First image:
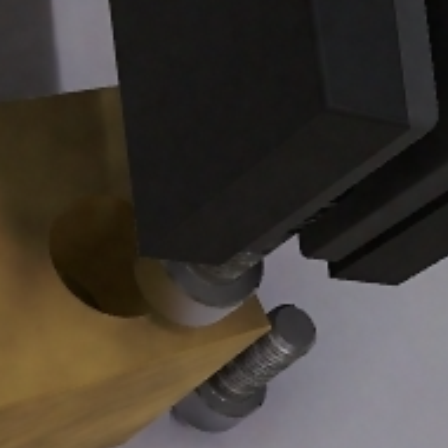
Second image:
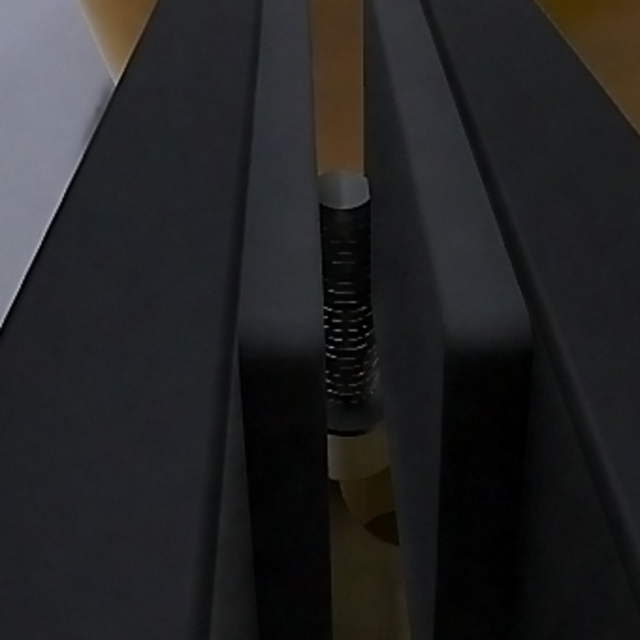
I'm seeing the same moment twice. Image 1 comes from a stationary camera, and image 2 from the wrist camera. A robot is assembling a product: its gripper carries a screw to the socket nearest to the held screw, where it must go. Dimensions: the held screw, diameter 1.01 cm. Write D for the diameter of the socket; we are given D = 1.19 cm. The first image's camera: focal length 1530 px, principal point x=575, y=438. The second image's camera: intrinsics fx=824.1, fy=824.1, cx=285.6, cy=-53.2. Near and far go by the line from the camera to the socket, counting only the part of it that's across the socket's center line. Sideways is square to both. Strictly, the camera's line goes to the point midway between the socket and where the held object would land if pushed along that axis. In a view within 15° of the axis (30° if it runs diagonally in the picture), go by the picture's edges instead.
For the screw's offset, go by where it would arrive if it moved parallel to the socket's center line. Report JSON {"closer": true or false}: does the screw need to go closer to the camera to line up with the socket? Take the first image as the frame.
{"closer": true}
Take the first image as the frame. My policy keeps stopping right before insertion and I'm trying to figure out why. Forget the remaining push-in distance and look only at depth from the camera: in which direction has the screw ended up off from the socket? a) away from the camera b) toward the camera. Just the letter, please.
a
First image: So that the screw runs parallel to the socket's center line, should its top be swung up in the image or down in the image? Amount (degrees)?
Up, 2°
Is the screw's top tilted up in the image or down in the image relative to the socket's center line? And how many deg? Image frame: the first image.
Down, 2°
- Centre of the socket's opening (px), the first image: x=114, y=255
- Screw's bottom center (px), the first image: x=183, y=275
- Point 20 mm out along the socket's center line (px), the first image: x=218, y=151
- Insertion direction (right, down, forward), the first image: [-0.63, 0.33, 0.70]
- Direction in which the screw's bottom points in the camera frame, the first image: [-0.63, 0.27, 0.73]
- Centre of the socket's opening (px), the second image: x=407, y=473
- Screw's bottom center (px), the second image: x=345, y=430
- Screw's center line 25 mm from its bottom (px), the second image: x=342, y=199
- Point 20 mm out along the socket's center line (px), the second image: x=409, y=309
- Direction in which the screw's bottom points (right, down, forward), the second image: [0.04, 0.93, 0.36]
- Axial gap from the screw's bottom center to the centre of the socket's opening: 2.4 mm
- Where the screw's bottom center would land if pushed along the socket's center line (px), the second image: x=346, y=448
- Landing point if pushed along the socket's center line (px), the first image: x=171, y=286
